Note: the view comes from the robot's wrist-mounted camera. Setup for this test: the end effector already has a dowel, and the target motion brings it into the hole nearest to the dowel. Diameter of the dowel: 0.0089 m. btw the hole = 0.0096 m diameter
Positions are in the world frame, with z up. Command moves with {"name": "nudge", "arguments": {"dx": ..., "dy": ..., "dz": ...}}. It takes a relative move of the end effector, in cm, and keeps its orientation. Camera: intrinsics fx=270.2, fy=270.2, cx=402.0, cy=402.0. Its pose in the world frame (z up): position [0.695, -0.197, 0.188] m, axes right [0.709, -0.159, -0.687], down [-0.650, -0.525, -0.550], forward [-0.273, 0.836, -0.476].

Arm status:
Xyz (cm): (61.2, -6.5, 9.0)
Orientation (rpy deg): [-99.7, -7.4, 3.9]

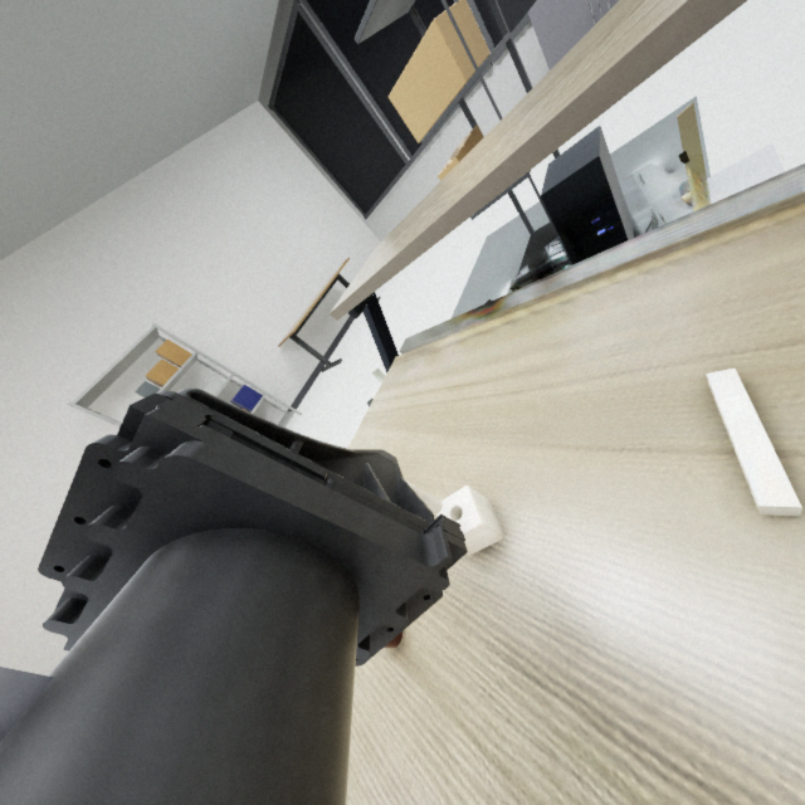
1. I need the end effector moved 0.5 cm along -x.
{"name": "nudge", "arguments": {"dx": -0.5, "dy": 0.0, "dz": 0.0}}

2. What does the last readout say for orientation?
[-99.7, -7.4, 3.9]
